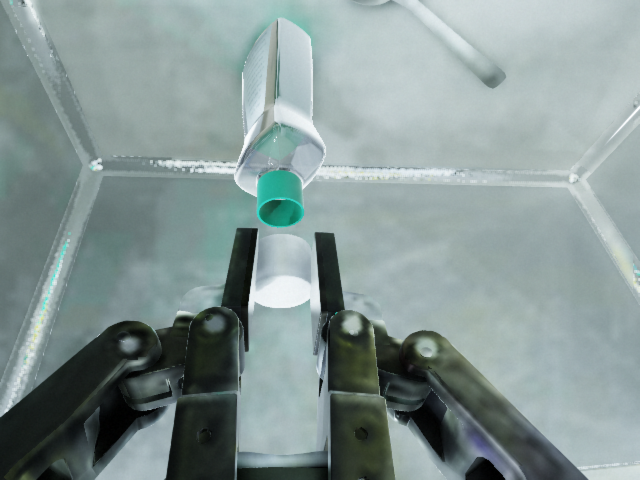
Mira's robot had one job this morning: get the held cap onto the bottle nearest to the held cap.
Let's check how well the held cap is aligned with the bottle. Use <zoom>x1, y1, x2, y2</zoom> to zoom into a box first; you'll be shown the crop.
<zoom>190, 160, 360, 330</zoom>
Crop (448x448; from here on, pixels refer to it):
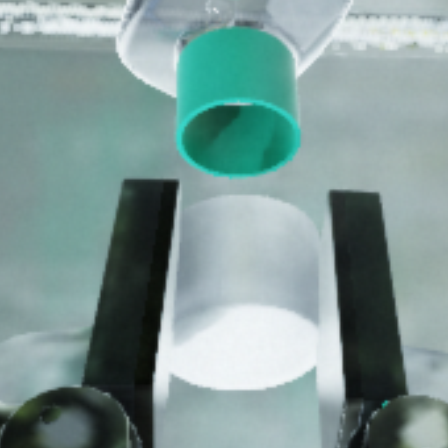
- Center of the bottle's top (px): (239, 140)
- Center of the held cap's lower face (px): (240, 244)
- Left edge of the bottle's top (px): (175, 142)
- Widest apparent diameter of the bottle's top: 124 px
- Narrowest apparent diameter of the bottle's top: 79 px
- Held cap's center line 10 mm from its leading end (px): (241, 301)
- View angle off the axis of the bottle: 51 degrees
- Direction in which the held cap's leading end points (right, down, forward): [-0.08, -0.78, 0.62]
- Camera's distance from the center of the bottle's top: 16.6 cm
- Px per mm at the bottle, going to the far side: 3.9
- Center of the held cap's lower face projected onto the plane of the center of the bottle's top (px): (236, 128)
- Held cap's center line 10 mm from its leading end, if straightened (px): (242, 303)
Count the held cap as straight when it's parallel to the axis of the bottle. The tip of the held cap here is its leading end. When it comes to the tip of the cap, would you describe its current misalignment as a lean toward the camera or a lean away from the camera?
Away
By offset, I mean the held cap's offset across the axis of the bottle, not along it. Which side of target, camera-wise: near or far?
Near.
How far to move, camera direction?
3 mm away from the camera.
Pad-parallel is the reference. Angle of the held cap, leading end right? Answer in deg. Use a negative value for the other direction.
-2
